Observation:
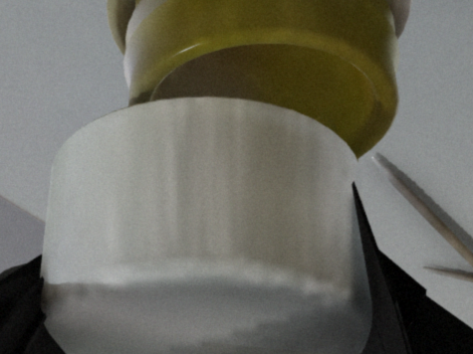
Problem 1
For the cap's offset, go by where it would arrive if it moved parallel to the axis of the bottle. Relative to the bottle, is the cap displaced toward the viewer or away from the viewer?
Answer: Away from the viewer
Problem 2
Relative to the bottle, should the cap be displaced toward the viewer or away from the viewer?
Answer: Toward the viewer
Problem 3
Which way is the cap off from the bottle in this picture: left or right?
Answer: left
